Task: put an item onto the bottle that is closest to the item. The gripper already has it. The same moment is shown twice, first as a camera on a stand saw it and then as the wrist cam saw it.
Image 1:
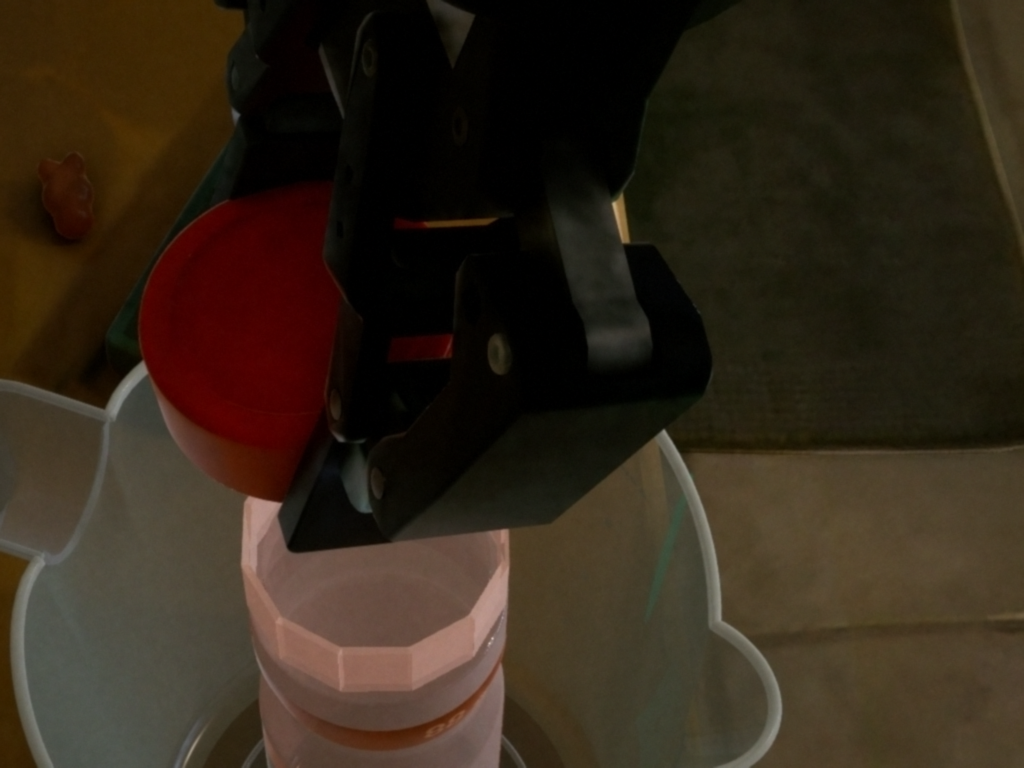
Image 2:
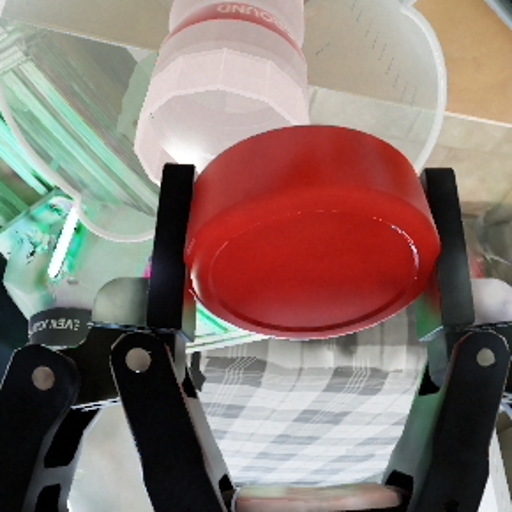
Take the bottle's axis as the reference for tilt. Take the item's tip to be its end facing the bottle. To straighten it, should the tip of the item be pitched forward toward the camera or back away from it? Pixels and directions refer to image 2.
The tip should be pitched forward toward the camera.

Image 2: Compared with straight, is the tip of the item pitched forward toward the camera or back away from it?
The tip is pitched back away from the camera.

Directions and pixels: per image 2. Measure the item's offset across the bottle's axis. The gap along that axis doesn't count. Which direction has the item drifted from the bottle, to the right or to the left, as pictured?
It has drifted to the right.

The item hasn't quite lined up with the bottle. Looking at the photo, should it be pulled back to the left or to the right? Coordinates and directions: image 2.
It should be pulled back to the left.

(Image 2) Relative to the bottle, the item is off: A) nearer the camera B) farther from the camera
A

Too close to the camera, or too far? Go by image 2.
Too close.

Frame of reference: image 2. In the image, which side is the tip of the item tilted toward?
Left

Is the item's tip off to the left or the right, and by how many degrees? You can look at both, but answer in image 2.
The left, 2°
